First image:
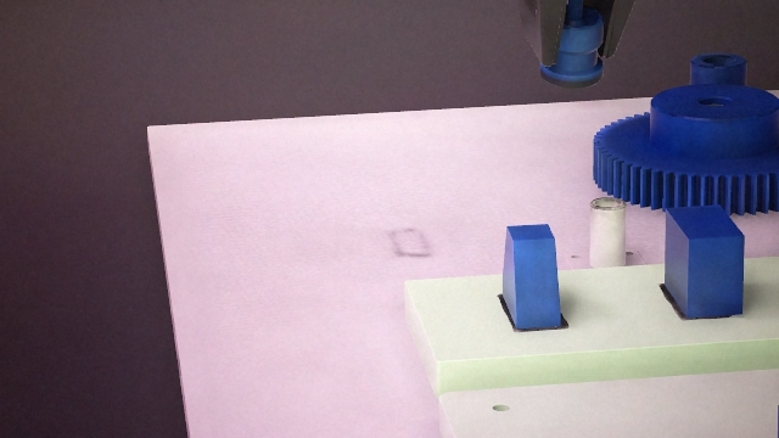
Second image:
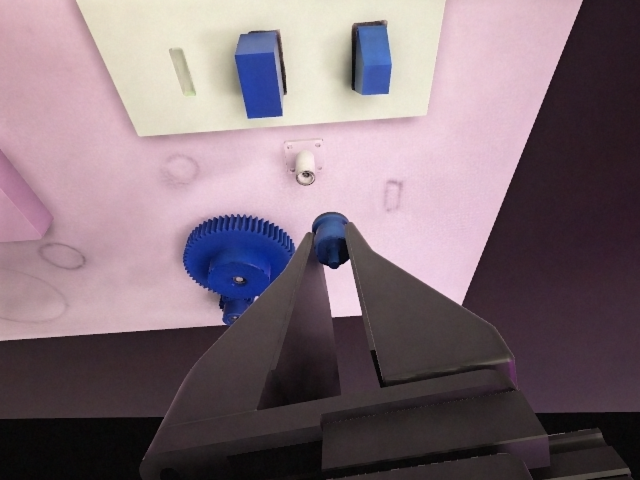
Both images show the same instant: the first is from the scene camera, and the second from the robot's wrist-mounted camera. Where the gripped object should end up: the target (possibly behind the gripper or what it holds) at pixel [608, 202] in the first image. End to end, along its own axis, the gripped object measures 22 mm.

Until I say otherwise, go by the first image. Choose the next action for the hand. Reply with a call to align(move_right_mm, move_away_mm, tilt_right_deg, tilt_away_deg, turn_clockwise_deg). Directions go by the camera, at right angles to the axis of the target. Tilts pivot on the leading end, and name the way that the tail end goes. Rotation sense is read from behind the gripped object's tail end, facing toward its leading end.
align(8.5, 2.4, -3, 11, 0)
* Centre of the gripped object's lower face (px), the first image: (571, 75)
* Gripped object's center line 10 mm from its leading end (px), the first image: (573, 35)
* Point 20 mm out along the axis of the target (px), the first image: (608, 119)
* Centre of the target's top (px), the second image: (305, 178)
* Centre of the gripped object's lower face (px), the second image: (331, 227)
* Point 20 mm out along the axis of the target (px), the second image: (306, 210)
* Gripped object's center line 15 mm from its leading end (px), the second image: (333, 252)
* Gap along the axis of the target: 31.1 mm
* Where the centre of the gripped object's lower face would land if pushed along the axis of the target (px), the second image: (326, 175)
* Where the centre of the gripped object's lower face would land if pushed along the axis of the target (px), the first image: (571, 205)
